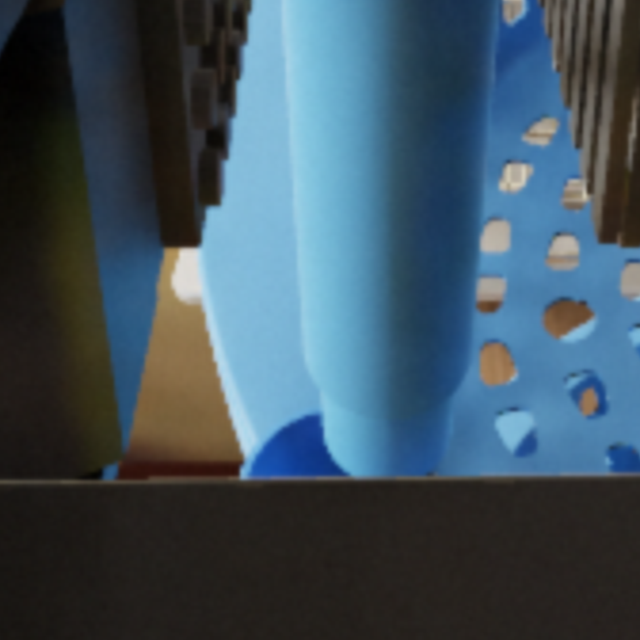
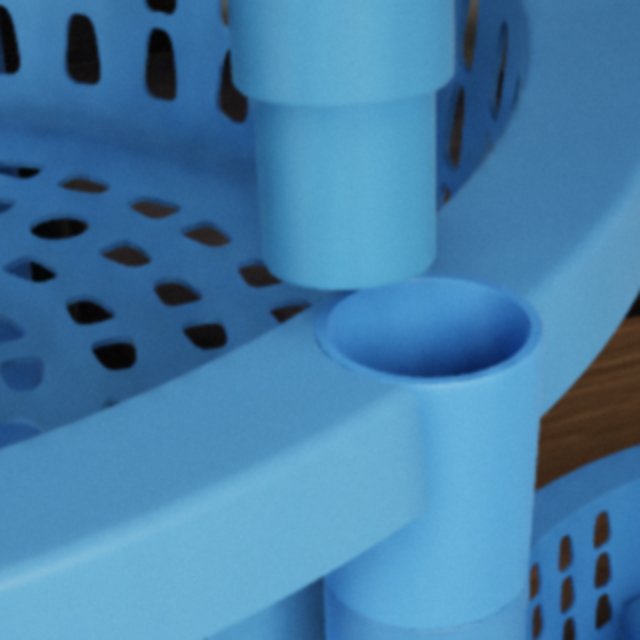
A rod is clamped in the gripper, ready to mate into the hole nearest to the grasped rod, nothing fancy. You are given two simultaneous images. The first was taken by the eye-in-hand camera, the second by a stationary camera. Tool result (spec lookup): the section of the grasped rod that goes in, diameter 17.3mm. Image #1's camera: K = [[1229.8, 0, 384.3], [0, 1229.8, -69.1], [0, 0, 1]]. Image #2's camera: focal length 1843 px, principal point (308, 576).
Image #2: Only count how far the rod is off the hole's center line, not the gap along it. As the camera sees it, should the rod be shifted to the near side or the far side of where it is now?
the near side

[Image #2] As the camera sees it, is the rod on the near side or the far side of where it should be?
the far side

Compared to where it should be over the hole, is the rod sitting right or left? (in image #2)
left

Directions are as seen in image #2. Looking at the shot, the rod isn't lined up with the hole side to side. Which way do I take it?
Right

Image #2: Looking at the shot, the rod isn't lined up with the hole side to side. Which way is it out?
Left

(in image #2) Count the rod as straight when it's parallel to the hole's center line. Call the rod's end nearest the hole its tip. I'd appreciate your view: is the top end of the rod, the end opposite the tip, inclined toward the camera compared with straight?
No

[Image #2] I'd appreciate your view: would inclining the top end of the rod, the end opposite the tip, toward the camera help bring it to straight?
Yes

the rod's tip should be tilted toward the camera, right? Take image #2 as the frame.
no
